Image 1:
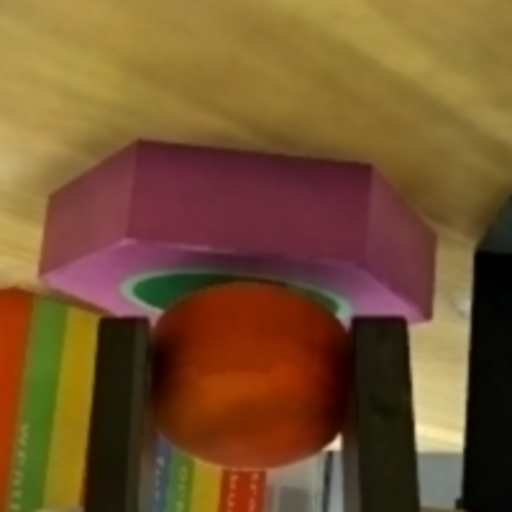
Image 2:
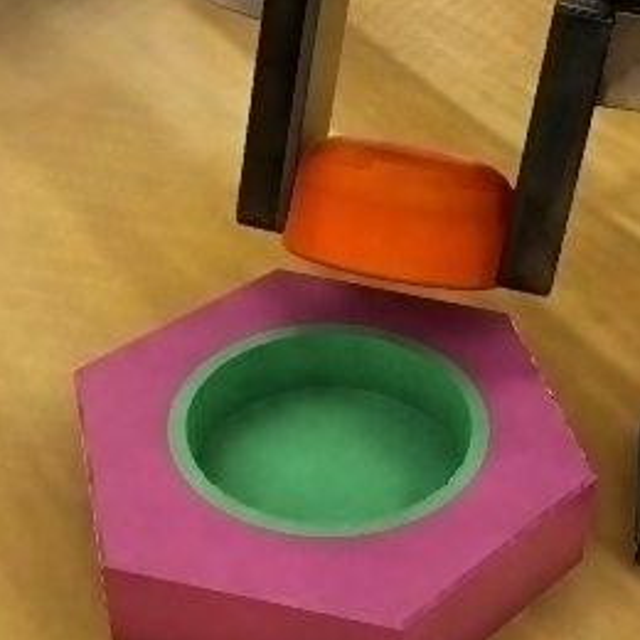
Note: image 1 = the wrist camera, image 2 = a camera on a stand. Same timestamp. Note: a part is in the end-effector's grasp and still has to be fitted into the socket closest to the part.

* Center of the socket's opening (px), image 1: x=235, y=301
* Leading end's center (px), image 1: x=250, y=346
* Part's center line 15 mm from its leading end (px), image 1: x=246, y=431
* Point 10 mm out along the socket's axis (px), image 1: x=229, y=359
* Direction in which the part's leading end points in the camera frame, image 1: [0.05, -0.78, 0.63]
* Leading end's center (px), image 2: x=393, y=265
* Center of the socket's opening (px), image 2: x=331, y=420
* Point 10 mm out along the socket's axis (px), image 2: x=332, y=358
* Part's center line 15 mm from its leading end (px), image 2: x=413, y=151
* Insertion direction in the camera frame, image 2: [-0.11, 0.77, 0.63]
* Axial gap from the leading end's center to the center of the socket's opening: 1.11 cm
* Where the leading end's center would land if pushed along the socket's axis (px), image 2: x=390, y=332
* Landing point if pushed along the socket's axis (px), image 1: x=256, y=274
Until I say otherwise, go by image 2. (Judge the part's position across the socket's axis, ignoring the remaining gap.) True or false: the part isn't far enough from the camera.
False
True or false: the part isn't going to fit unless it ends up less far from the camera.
True
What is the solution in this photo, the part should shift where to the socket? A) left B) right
A
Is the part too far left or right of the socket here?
right
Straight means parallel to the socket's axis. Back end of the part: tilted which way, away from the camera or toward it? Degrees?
Away from the camera, 27°
